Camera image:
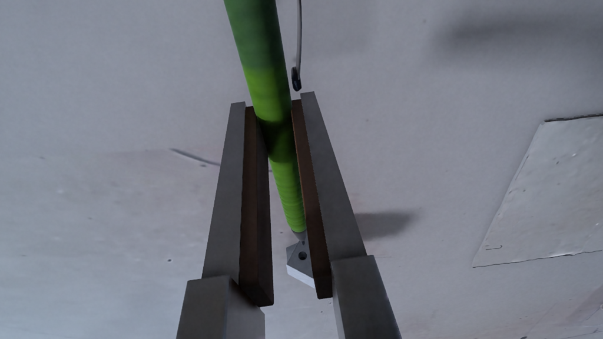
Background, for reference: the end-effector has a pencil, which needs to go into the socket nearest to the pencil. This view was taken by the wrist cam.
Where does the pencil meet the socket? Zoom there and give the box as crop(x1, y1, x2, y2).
crop(260, 200, 360, 300)
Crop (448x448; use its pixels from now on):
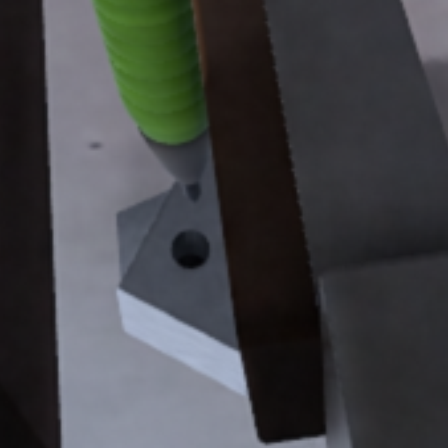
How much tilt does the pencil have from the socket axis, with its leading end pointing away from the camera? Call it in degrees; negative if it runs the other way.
-4
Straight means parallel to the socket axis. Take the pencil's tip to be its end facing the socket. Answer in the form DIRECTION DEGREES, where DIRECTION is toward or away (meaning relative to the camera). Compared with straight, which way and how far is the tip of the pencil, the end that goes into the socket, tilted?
toward 4
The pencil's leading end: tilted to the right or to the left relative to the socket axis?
right
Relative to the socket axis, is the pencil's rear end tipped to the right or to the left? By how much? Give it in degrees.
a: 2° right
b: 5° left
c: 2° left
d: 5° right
b
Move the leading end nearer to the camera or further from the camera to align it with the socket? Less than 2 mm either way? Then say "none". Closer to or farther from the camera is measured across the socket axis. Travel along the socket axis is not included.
further
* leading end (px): (195, 201)
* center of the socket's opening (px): (190, 249)
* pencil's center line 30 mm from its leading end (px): (168, 70)
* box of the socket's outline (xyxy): [170, 230, 209, 268]
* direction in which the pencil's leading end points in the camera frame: [0.09, 0.62, 0.78]
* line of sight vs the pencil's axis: 24°
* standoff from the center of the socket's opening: 25.4 mm
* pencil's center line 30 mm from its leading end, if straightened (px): (194, 92)
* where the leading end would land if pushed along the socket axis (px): (195, 267)
